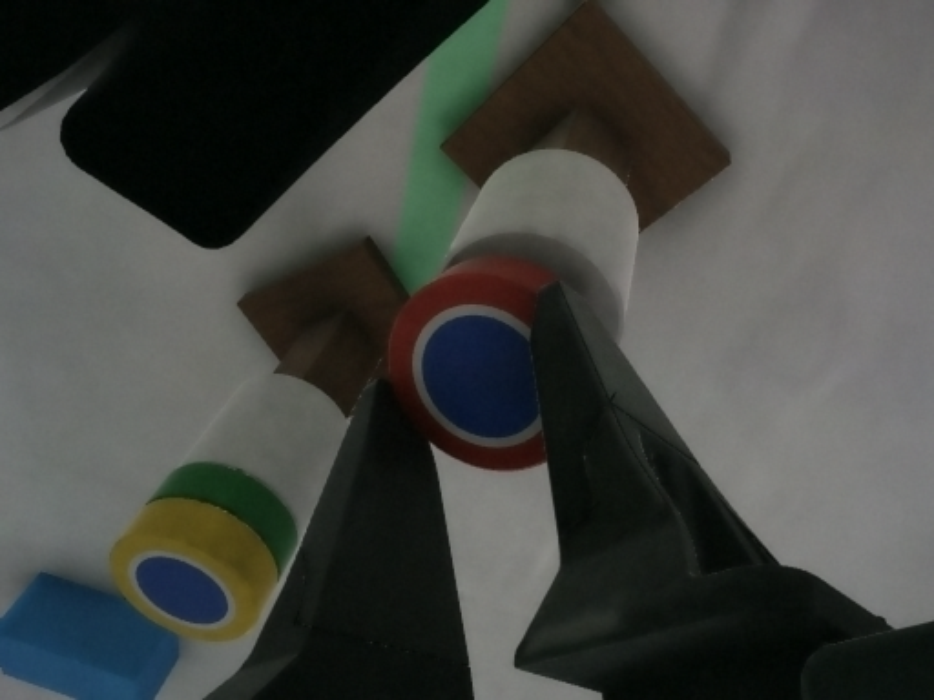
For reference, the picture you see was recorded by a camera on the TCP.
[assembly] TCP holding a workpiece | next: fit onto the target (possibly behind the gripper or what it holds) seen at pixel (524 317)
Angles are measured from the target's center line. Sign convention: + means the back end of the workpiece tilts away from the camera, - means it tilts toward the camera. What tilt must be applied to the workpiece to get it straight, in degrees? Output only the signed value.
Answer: +8
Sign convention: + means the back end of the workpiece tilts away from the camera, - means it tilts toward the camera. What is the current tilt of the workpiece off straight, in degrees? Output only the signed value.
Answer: -8
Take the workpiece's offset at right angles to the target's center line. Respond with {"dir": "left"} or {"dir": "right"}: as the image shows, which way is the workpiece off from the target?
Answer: {"dir": "left"}
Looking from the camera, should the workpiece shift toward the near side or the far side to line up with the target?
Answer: Near side
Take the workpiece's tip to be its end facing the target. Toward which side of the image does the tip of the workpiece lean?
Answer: Right
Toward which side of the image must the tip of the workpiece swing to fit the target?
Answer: Left
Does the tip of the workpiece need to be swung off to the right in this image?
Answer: No.
